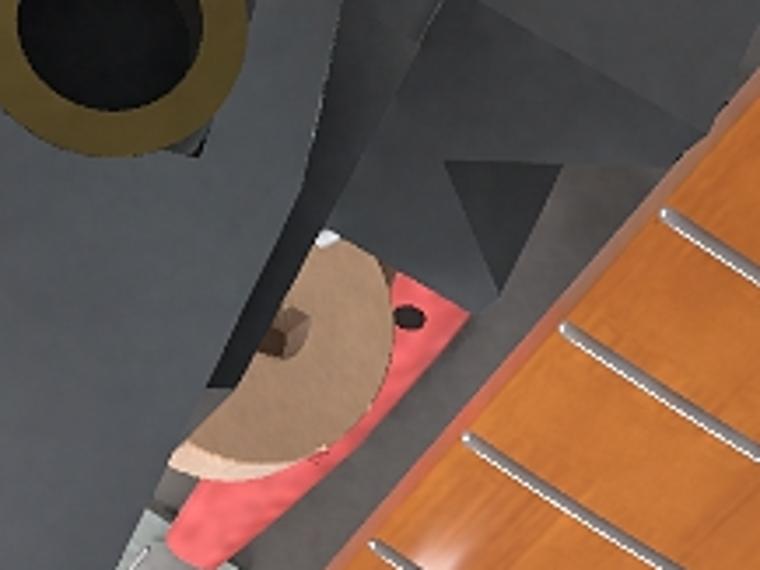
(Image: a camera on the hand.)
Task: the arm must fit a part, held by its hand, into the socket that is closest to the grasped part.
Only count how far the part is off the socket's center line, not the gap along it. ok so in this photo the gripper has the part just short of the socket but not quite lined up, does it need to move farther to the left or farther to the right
farther to the right

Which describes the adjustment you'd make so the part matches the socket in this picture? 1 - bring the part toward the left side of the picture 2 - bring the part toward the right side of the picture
2

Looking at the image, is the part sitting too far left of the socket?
Yes

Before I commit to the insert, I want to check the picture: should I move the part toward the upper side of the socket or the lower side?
Move it toward the lower side in the picture.
